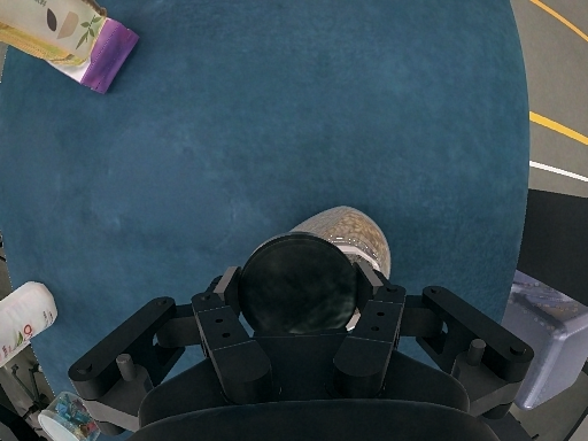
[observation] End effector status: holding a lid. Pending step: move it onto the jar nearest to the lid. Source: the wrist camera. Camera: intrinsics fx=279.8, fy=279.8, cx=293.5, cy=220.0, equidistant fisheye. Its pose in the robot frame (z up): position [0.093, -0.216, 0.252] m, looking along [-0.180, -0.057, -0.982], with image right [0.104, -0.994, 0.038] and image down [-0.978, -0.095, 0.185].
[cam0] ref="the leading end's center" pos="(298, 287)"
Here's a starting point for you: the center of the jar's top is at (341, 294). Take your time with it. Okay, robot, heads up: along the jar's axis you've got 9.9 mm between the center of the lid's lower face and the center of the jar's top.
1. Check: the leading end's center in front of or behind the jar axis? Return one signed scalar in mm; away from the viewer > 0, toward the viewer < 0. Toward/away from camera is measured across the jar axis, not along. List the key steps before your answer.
Leading end at (298, 287), jar at (341, 294)
Gap along the axis ≈ 9.9 mm
Pushed straight on, it lands at (297, 280)
Its miss has a component of 26.6 px toward the viewer
Scale that way ≈ 1.49 px/mm
Offset = 26.6 / 1.49 = 17.9 mm
Answer: -17.9
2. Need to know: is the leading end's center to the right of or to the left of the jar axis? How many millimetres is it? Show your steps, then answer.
Leading end at (298, 287), jar at (341, 294)
Gap along the axis ≈ 9.9 mm
Pushed straight on, it lands at (297, 280)
Its miss has a component of 38.7 px to the left
Scale that way ≈ 1.67 px/mm
Offset = 38.7 / 1.67 = 23.2 mm
Answer: Left, 23.2 mm
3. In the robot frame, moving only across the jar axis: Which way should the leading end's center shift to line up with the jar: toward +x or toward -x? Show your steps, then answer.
Move to the right ≈ 23.2 mm, along [0.39, -0.92, 0.00]
Move away from the viewer ≈ 17.9 mm, along [-0.92, -0.39, 0.00]
x: 23.2 × 0.39 + 17.9 × -0.92 = -7.4 mm
Answer: -x
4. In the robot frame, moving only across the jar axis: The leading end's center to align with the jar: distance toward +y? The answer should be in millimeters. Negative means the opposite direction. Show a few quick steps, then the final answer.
Move to the right ≈ 23.2 mm, along [0.39, -0.92, 0.00]
Move away from the viewer ≈ 17.9 mm, along [-0.92, -0.39, 0.00]
y: 23.2 × -0.92 + 17.9 × -0.39 = -28.3 mm
Answer: -28.3
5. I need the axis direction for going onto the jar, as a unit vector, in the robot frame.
[0.00, 0.00, -1.00]
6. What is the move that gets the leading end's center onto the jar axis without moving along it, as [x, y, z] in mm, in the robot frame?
[-7.4, -28.4, 0.0]
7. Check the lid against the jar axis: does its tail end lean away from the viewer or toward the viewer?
Toward
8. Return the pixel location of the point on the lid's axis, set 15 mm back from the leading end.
(298, 296)
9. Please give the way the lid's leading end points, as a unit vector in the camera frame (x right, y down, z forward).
[-0.01, -0.08, 1.00]
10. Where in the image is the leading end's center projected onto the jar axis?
(345, 301)
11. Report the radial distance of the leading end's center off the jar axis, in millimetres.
29.3 mm
